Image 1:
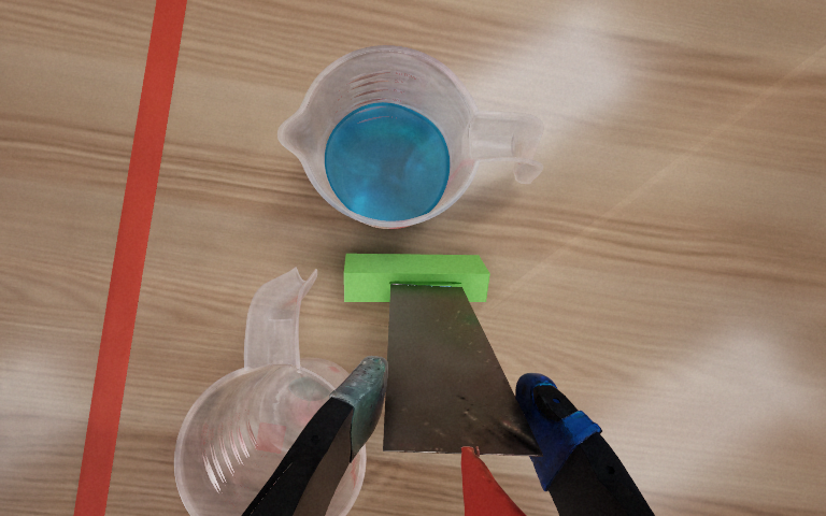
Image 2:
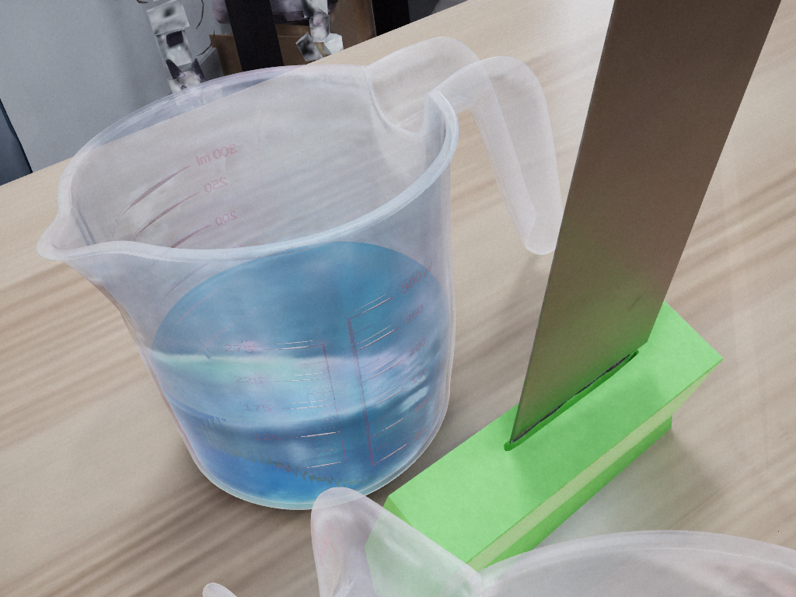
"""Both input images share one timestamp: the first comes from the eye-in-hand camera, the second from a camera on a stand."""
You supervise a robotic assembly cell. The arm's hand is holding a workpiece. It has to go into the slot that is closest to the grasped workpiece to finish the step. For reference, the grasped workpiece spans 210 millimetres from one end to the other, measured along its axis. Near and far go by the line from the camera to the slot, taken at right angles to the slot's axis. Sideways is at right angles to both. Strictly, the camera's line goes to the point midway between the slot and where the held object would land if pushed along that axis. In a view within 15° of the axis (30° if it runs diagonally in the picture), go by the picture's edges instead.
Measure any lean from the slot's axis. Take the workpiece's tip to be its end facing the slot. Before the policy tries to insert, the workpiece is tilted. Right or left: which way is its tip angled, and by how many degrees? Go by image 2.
Right, 10 degrees
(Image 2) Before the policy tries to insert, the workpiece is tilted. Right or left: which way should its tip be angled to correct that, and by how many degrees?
Left, 10 degrees
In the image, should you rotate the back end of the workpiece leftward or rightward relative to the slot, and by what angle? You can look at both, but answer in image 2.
Rightward, 10°
